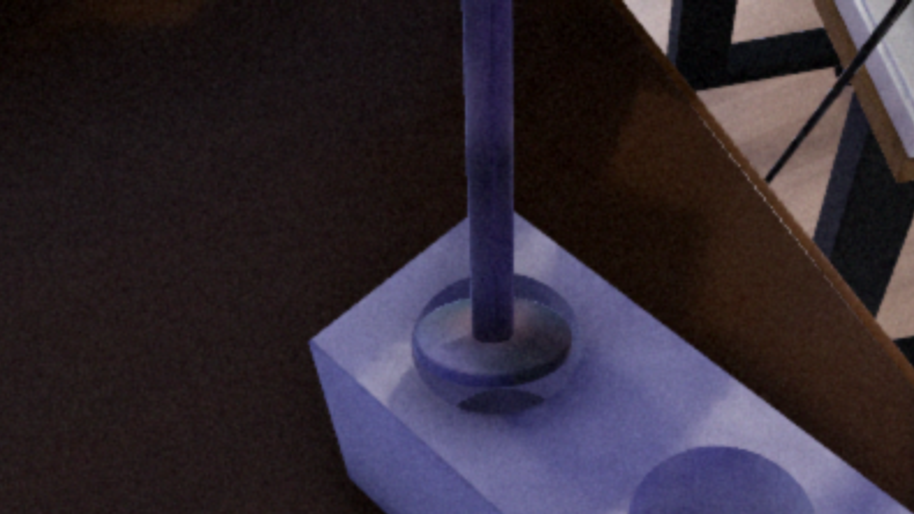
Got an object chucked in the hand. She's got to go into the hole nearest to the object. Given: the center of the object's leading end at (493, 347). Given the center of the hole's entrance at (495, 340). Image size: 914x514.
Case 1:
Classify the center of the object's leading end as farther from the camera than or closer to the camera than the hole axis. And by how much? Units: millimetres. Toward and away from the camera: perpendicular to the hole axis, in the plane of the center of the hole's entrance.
closer, 3.8 mm
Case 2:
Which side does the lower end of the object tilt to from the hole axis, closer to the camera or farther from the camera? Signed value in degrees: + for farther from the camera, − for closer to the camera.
-25
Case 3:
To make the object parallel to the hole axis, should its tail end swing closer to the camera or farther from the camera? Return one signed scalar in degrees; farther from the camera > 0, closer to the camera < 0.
-25
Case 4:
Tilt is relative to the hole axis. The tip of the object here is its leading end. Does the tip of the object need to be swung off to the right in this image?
Yes.
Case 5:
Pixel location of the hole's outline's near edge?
(501, 414)
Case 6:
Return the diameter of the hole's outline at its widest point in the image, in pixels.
170 px
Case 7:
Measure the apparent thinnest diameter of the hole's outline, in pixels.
140 px
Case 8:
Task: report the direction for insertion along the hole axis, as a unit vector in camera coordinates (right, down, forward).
[0.08, 0.51, 0.86]
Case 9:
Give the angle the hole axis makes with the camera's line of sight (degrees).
34 deg
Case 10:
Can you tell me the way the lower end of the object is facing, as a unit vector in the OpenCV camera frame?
[0.04, 0.83, 0.56]
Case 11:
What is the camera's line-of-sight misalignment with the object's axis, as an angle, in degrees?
59 deg
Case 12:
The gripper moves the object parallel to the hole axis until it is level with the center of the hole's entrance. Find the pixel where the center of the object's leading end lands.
(494, 366)
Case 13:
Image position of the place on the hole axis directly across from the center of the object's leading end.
(494, 320)
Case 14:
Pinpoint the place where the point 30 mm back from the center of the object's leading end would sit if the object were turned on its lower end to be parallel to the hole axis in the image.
(479, 179)
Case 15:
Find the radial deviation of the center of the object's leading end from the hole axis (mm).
3.9 mm
